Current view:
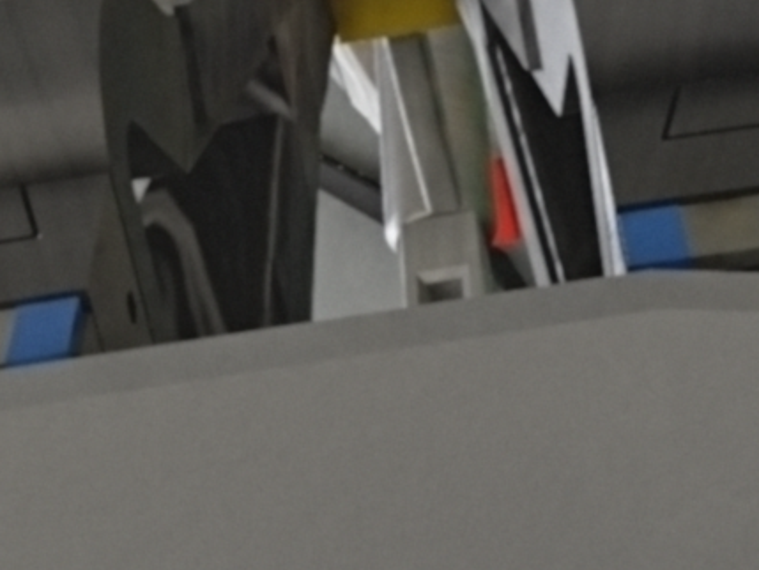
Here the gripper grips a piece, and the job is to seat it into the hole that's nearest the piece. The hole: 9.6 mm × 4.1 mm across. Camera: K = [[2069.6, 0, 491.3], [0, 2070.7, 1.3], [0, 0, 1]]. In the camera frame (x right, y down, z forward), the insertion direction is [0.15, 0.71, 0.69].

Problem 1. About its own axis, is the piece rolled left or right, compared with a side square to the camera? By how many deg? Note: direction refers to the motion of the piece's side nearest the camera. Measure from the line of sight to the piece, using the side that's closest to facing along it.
6 degrees left

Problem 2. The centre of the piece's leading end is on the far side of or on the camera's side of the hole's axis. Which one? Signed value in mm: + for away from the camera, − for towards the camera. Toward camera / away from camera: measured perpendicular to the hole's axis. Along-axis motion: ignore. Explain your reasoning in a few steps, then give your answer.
Leading end at (445, 200), hole at (445, 309)
Gap along the axis ≈ 19.4 mm
Pushed straight in, it lands at (475, 318)
Its miss has a component of 16.4 px towards the camera
Scale that way ≈ 7.4 px/mm
Offset = 16.4 / 7.4 = 2.2 mm
=> -2.2

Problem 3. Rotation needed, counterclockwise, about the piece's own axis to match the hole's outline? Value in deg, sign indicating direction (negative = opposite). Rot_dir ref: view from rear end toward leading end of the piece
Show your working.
Across its leading end, its midline runs from (427, 203) to (462, 197)
Matched to the hole, that would run from (427, 203) to (462, 197)
So it's rolled about 0°
=> 0

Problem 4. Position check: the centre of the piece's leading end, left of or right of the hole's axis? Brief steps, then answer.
Leading end at (445, 200), hole at (445, 309)
Gap along the axis ≈ 19.4 mm
Pushed straight in, it lands at (475, 318)
Its miss has a component of 26.7 px right
Scale that way ≈ 9.38 px/mm
Offset = 26.7 / 9.38 = 2.8 mm
=> Right

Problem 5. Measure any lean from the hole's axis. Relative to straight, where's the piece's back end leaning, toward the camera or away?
It's leaning away from the camera.
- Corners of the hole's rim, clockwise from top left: (421, 276), (463, 269), (470, 343), (427, 350)
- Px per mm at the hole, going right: 9.4
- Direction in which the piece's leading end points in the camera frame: [0.15, 0.75, 0.65]
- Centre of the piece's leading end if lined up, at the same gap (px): (413, 191)
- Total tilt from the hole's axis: 3 degrees
